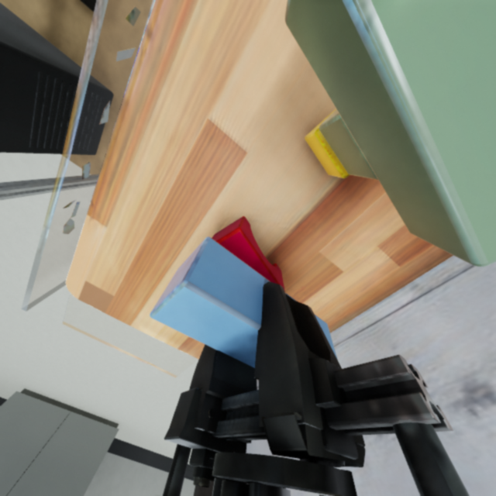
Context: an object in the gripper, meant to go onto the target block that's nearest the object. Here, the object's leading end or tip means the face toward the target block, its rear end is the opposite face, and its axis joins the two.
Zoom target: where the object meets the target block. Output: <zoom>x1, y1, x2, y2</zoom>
<zoom>100, 140, 350, 390</zoom>
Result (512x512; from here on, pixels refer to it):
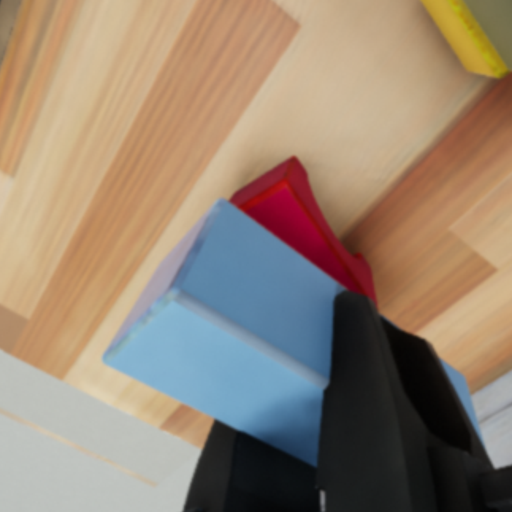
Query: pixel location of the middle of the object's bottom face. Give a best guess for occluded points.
x=324, y=322
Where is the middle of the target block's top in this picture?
x=298, y=271
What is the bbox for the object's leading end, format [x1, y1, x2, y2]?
[159, 192, 466, 406]
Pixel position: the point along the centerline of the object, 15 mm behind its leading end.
x=321, y=372
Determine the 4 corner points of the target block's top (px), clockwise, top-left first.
x=208, y=226, x=286, y=178, x=380, y=313, x=308, y=345
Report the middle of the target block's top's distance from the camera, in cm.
12.4 cm
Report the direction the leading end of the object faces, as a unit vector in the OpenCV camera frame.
[0.10, -0.58, 0.81]
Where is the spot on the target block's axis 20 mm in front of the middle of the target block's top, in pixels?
x=292, y=311
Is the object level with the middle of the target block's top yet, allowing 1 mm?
No
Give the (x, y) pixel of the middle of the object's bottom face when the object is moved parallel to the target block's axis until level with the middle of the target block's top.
x=325, y=272
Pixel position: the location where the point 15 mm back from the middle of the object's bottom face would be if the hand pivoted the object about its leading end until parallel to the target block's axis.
x=322, y=366
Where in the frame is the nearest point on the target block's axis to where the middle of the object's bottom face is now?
x=290, y=321
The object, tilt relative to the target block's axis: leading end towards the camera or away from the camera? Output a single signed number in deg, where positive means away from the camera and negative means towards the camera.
-9
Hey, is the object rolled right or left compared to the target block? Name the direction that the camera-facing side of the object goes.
Left
